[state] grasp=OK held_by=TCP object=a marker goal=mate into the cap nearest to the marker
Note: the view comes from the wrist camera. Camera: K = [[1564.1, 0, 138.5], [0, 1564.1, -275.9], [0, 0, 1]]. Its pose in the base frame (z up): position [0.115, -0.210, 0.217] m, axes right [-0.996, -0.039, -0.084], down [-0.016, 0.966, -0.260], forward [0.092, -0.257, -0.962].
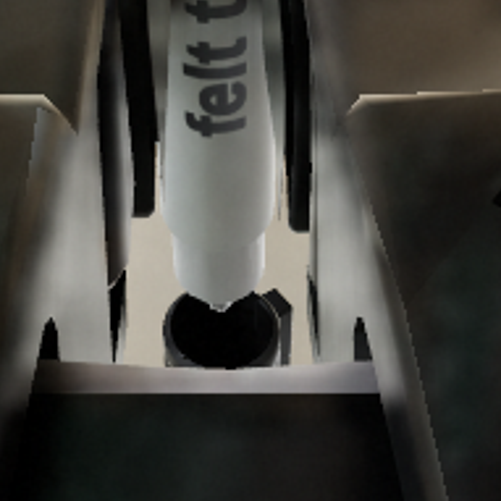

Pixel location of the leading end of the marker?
(219, 304)
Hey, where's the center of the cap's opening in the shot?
(221, 325)
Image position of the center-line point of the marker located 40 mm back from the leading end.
(214, 41)
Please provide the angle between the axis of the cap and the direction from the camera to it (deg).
39.4°
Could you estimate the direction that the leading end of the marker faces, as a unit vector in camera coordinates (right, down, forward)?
[0.04, 0.80, 0.59]
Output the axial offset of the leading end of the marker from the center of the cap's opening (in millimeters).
3.2 mm
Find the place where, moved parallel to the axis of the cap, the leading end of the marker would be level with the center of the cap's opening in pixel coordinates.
(219, 326)
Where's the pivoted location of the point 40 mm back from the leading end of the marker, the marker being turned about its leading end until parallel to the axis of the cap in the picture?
(217, 3)
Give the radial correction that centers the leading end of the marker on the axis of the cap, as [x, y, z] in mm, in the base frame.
[-0.2, 0.0, 0.0]
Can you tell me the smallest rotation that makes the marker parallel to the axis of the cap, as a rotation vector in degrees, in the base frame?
[7, 0, 0]
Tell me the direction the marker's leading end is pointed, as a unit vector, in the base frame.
[0.00, 0.62, -0.78]
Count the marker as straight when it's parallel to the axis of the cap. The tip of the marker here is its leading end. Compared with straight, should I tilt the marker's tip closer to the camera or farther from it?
Closer to the camera.
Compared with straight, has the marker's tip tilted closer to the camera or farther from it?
Farther from the camera.
